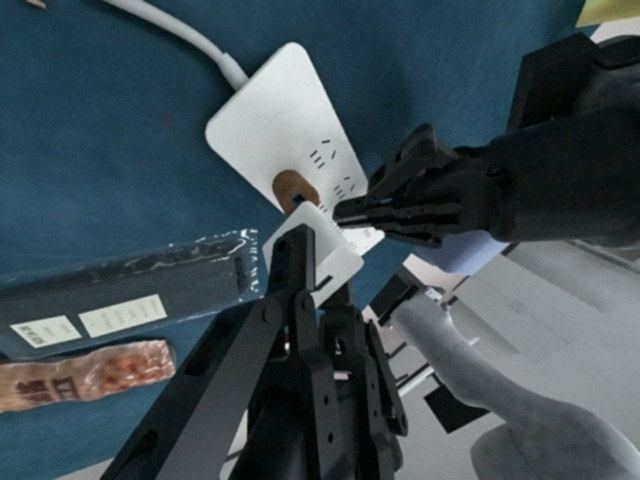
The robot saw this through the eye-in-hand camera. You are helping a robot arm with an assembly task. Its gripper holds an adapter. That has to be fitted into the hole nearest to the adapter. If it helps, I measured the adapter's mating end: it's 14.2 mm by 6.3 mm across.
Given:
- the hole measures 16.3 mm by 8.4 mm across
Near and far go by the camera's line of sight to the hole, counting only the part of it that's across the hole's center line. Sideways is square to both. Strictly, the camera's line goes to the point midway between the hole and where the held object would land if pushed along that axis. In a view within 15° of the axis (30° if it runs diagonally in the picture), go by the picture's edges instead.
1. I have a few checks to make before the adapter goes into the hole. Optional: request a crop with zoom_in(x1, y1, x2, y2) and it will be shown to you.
zoom_in(260, 160, 360, 260)
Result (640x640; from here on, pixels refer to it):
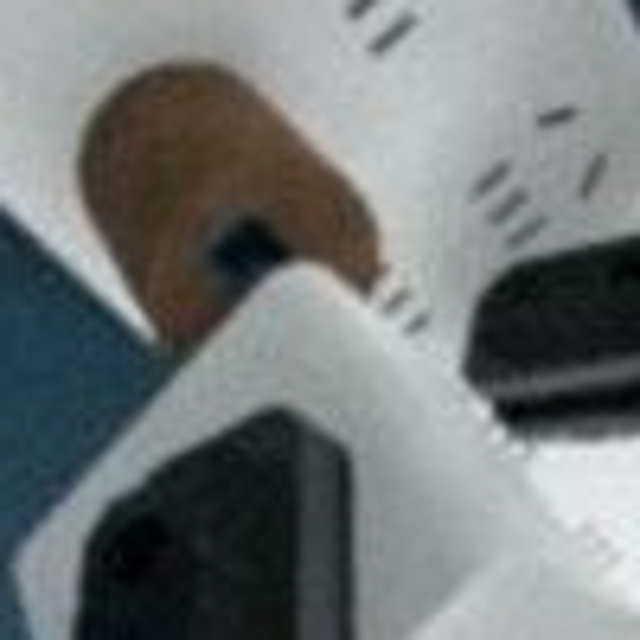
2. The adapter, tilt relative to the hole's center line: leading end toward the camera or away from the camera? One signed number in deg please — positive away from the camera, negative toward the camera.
0
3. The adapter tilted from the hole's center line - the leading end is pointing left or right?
right
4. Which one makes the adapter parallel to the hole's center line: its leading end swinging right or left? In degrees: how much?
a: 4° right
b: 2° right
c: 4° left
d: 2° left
d
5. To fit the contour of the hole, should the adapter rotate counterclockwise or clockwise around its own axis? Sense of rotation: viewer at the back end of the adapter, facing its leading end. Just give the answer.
clockwise
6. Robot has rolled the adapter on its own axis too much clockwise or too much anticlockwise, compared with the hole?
anticlockwise
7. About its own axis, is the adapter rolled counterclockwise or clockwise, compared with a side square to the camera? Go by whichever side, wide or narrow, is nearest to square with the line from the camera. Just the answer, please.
counterclockwise
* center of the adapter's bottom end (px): (277, 304)
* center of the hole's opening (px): (267, 280)
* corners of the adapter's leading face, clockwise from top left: (254, 254), (332, 315), (298, 351), (219, 293)
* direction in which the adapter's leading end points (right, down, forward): [-0.38, -0.60, 0.70]
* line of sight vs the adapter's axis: 34°
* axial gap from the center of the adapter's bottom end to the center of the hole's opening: 2.0 mm
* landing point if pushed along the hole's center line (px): (272, 297)
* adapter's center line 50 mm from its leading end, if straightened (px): (458, 550)
